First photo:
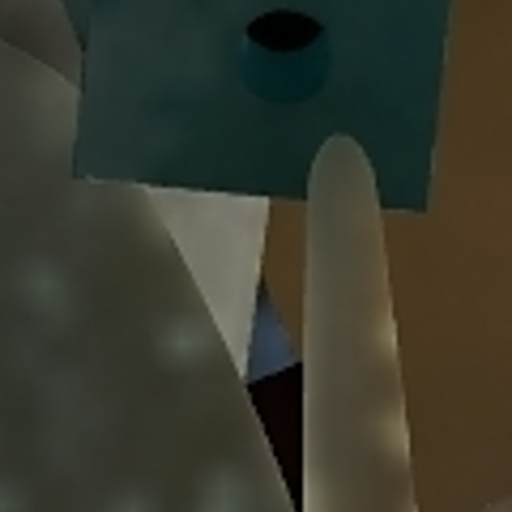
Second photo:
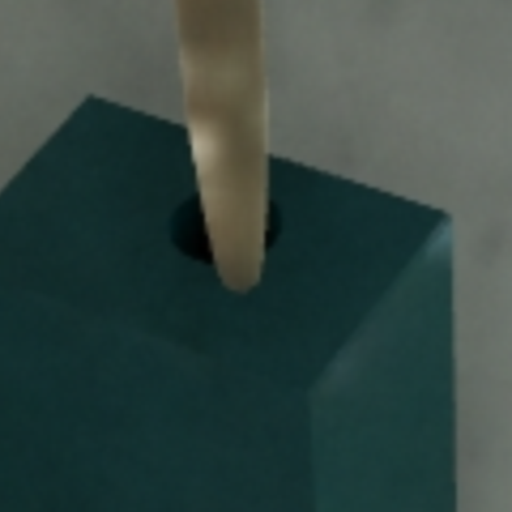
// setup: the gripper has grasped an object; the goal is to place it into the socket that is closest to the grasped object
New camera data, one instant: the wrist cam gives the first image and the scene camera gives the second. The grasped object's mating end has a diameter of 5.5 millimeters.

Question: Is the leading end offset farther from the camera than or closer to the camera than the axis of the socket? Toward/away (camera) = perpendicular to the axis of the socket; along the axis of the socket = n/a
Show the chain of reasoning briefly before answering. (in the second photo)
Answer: Leading end at (241, 284), socket at (225, 225)
Gap along the axis ≈ 2.2 mm
Pushed straight in, it lands at (242, 308)
Its miss has a component of 84.1 px closer to the camera
Scale that way ≈ 9.84 px/mm
Offset = 84.1 / 9.84 = 8.5 mm
Final answer: Closer
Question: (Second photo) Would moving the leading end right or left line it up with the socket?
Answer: Left
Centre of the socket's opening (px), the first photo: (284, 57)
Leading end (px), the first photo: (340, 148)
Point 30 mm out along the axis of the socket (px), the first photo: (285, 117)
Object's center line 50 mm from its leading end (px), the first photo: (346, 268)
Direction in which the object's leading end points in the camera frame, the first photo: [-0.05, -0.18, 0.98]
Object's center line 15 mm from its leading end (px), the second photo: (226, 110)
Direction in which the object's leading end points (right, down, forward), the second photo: [0.12, 0.72, 0.69]
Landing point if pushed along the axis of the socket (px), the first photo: (339, 144)
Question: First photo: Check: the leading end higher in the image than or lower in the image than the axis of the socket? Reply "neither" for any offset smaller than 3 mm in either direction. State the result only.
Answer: Lower
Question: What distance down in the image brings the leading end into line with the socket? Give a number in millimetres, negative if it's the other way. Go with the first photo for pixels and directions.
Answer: -7.3
